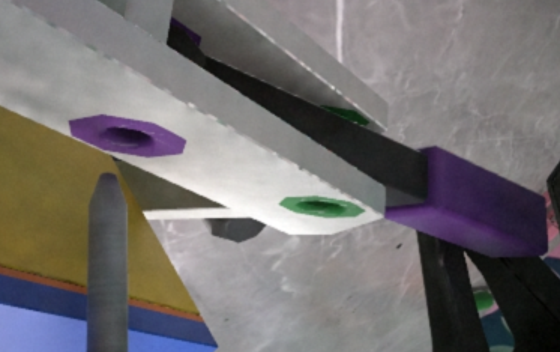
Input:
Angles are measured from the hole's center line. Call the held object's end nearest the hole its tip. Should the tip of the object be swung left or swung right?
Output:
It should be swung right.
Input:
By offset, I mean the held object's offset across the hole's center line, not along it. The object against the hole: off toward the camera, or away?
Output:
away
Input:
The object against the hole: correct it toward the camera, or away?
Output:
toward the camera
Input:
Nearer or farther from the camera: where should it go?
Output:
nearer
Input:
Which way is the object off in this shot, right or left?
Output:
It's off to the left.
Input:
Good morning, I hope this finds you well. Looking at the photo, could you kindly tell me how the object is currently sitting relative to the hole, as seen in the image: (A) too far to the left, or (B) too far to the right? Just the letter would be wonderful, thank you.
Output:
A
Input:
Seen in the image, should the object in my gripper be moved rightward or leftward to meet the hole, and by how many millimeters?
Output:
Rightward, 1.9 mm
